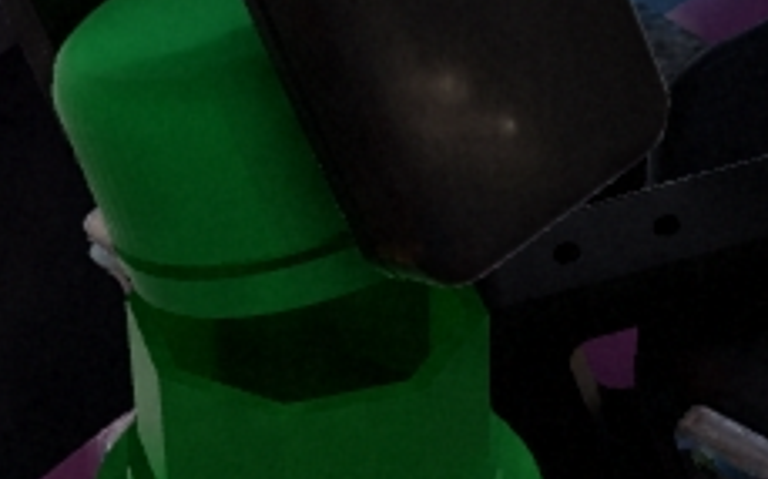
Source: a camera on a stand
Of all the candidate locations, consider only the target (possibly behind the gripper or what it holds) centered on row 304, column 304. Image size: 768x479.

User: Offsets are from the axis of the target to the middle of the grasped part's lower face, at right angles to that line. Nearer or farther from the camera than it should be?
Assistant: farther
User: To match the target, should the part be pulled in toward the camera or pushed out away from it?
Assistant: Pulled in
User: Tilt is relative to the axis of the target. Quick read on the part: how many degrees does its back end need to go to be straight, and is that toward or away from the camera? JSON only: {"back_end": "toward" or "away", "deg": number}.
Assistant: {"back_end": "toward", "deg": 10}
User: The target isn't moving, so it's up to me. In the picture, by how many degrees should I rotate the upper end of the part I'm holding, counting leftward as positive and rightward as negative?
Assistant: -18°
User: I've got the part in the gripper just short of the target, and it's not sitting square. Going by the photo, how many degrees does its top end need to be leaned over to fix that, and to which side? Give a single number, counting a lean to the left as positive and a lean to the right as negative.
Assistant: -18°
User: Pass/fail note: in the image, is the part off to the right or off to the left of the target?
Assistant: Off to the right
